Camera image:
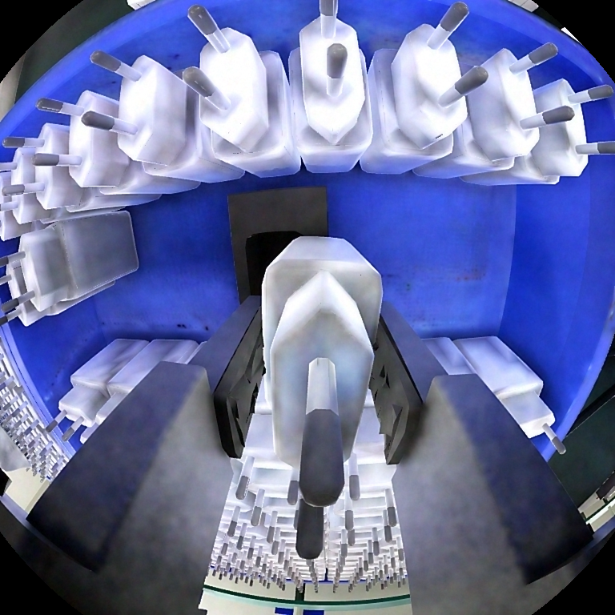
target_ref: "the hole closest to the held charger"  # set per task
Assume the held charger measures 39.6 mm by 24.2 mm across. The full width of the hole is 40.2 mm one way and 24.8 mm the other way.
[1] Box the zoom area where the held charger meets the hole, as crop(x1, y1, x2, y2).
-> crop(80, 160, 460, 540)
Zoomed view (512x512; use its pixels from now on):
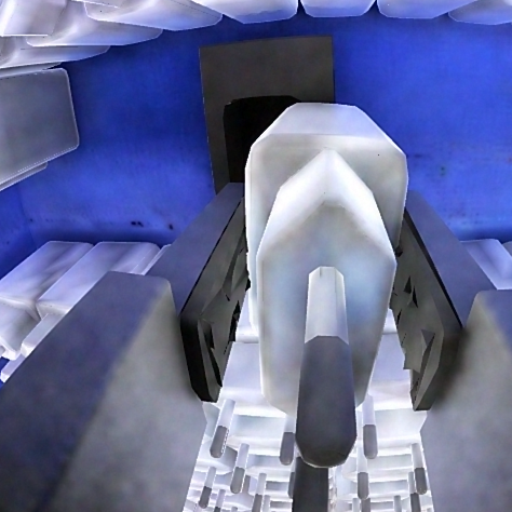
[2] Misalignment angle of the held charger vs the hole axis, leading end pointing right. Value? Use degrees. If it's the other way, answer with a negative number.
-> -1
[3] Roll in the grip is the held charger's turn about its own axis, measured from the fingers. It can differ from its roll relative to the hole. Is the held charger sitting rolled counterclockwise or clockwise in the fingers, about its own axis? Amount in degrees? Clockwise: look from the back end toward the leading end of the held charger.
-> 1° clockwise
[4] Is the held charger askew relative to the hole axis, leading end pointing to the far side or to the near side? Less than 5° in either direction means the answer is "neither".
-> neither
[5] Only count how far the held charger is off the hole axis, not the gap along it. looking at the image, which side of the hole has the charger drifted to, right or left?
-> right
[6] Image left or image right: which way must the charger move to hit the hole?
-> Image left
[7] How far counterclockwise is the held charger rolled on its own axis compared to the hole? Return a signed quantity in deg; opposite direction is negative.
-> -6
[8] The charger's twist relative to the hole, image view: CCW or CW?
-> CW
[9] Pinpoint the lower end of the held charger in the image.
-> [322, 168]
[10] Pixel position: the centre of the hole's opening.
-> [266, 161]
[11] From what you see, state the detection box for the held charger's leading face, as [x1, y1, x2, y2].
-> [280, 100, 368, 230]
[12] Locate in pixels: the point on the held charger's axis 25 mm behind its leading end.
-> [322, 197]
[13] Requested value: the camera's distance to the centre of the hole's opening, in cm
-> 10.9 cm
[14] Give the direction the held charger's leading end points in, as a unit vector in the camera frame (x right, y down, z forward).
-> [0.04, -0.35, 0.94]
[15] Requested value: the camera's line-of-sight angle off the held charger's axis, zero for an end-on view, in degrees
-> 16
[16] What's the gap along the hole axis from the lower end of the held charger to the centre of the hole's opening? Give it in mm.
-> 0.8 mm
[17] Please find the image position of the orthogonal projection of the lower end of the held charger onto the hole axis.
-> [266, 162]
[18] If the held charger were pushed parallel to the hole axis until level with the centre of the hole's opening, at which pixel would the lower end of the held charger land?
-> [322, 167]
